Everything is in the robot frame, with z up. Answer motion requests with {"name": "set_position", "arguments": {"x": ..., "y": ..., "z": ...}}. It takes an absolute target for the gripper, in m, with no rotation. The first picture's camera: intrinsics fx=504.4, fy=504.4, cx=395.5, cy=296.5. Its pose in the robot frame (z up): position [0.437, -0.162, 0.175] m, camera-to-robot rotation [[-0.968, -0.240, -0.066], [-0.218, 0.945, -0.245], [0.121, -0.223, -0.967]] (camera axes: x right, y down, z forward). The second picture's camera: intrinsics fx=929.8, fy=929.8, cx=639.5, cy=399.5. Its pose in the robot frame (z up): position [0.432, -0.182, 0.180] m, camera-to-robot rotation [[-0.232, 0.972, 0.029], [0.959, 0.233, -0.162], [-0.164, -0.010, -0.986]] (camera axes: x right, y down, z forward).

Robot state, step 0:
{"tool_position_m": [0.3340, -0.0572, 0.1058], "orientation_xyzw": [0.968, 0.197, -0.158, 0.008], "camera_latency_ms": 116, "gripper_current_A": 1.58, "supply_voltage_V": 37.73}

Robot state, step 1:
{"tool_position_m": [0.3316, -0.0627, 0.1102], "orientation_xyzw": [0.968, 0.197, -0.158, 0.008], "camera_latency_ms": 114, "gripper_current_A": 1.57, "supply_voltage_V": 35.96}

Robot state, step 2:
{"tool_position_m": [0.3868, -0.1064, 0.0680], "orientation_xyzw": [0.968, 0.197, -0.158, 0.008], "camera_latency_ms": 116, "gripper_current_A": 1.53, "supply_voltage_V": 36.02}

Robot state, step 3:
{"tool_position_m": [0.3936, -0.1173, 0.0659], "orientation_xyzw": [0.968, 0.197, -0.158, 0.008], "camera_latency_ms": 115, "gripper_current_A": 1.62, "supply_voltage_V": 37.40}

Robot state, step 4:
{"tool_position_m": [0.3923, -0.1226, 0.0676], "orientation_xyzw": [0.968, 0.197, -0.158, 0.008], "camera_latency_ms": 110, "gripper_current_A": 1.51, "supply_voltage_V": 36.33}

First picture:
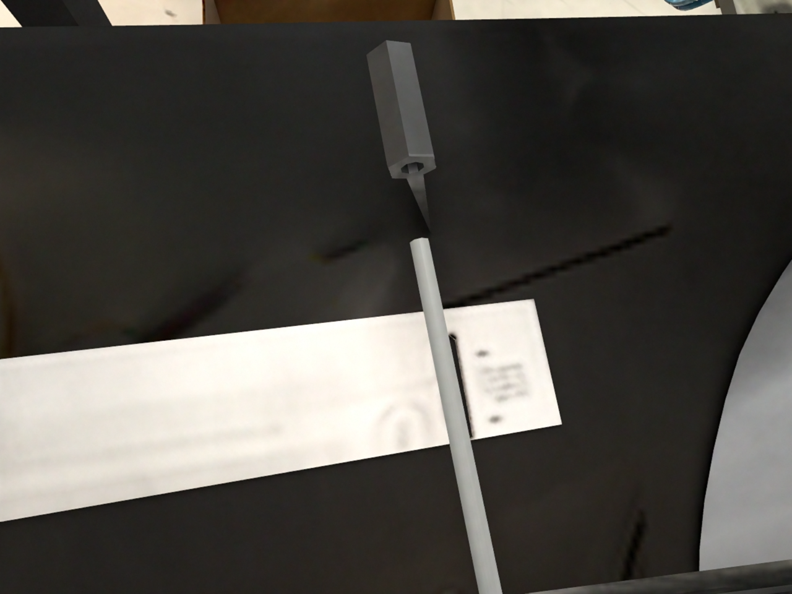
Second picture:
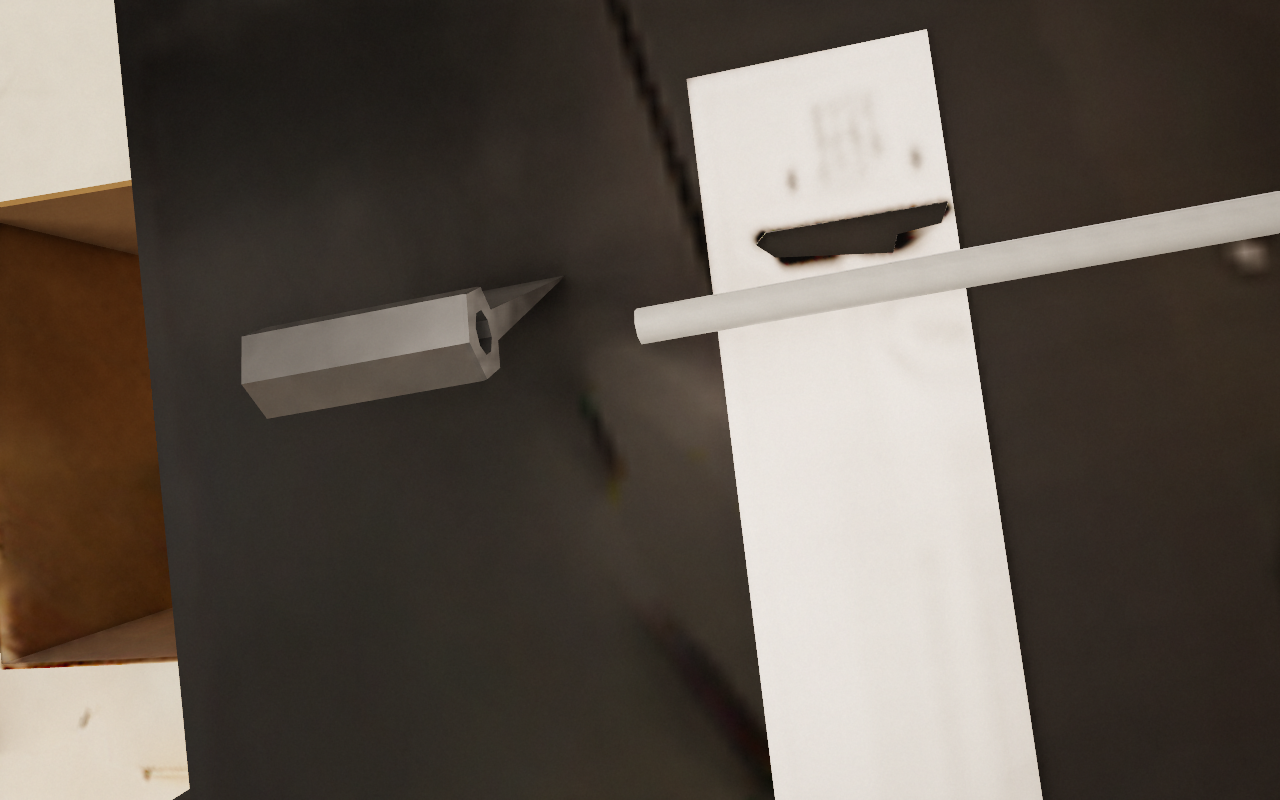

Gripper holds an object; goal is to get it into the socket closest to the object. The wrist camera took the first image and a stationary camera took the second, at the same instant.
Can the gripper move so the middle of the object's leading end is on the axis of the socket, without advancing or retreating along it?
{"name": "set_position", "arguments": {"x": 0.3886, "y": -0.1242, "z": 0.0588}}

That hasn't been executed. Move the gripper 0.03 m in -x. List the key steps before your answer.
Now at [0.3923, -0.1226, 0.0676]
Move by [-0.0300, 0.0000, 0.0000]
x: 0.3923 - 0.0300 = 0.3623
y: -0.1226 + 0.0000 = -0.1226
z: 0.0676 + 0.0000 = 0.0676
Answer: {"name": "set_position", "arguments": {"x": 0.3623, "y": -0.1226, "z": 0.0676}}

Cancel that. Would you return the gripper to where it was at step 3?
{"name": "set_position", "arguments": {"x": 0.3936, "y": -0.1173, "z": 0.0659}}
